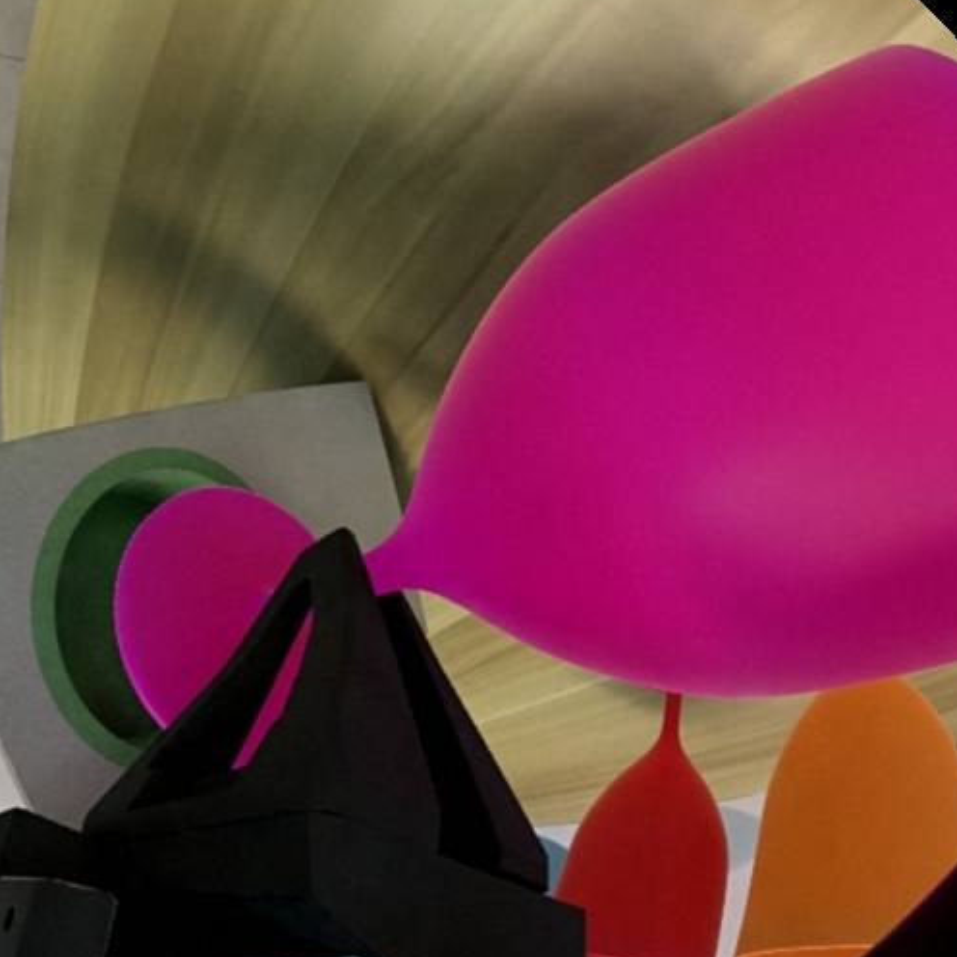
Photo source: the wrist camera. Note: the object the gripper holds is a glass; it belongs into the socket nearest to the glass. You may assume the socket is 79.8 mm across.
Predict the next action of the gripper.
Swing the glass's rear end 13 deg toward the bottom of the picture and 6 deg to the far side, pivoting on its leading end. Shift the glass 4 mm toward the top of the picture and 5 mm to the near side. Then push it straight in.

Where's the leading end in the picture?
(248, 624)

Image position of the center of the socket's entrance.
(185, 610)

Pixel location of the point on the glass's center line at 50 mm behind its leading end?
(395, 565)

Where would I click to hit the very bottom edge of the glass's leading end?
(277, 769)

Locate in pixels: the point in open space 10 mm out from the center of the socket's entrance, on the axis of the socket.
(208, 609)

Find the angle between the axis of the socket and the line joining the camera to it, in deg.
37 deg

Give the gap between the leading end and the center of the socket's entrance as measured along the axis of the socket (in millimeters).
20 mm

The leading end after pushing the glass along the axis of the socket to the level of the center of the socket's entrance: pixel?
(199, 626)

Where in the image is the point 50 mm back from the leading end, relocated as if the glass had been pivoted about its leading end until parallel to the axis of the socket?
(417, 618)

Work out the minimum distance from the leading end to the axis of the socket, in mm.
7 mm
